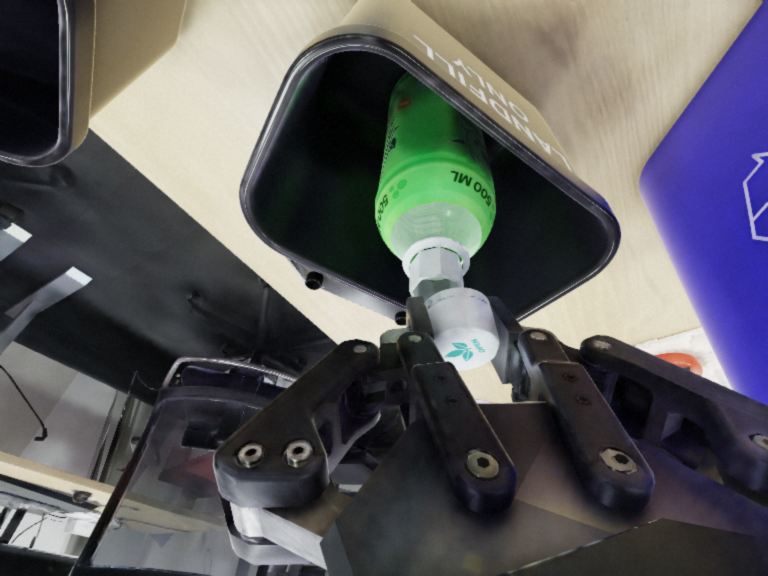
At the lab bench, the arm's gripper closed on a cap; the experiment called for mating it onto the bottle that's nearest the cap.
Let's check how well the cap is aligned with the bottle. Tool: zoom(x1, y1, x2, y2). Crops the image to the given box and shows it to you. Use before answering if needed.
zoom(360, 200, 530, 370)
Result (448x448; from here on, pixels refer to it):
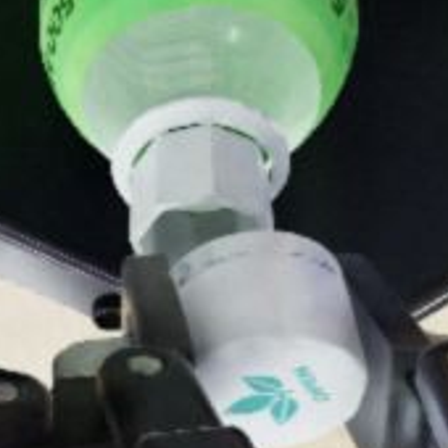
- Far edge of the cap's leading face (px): (250, 348)
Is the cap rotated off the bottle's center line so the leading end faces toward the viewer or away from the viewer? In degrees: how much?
Away, 1°
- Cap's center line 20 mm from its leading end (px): (269, 394)
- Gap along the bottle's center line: 9 mm
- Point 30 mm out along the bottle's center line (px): (207, 396)
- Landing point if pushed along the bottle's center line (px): (246, 250)
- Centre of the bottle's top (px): (202, 245)
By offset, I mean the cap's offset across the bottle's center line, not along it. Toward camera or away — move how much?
2 mm toward the camera.
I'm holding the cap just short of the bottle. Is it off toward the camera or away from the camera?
It's off away from the camera.
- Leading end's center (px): (249, 292)
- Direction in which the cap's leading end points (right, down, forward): [-0.02, -0.71, 0.70]
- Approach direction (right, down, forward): [0.07, -0.73, 0.67]
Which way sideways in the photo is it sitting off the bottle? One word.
right
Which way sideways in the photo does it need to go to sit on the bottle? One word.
left
